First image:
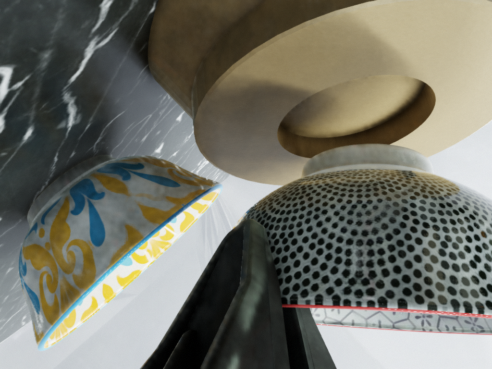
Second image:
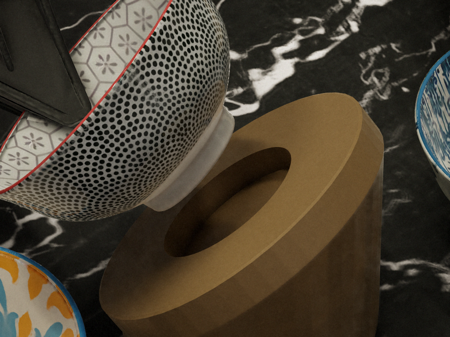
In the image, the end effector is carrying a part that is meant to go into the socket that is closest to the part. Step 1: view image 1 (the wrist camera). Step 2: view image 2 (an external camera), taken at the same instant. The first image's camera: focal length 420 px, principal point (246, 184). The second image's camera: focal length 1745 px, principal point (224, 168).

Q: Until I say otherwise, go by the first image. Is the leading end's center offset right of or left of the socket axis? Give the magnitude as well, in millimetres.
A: 0.2 mm left
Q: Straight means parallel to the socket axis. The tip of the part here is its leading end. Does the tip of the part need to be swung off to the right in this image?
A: No.
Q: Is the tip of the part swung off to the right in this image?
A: Yes.
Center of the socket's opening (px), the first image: (353, 123)
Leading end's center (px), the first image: (364, 169)
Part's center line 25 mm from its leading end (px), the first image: (366, 231)
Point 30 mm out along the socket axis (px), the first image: (370, 190)
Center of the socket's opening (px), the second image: (226, 201)
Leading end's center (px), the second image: (195, 164)
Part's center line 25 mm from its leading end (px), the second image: (147, 125)
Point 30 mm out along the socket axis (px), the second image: (181, 146)
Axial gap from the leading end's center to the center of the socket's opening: 20.6 mm
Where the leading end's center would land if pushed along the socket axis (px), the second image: (226, 201)
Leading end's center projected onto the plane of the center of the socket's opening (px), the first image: (353, 124)
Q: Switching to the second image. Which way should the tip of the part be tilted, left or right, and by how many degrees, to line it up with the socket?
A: Left, 11 degrees
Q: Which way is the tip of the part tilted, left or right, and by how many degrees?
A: Right, 11 degrees
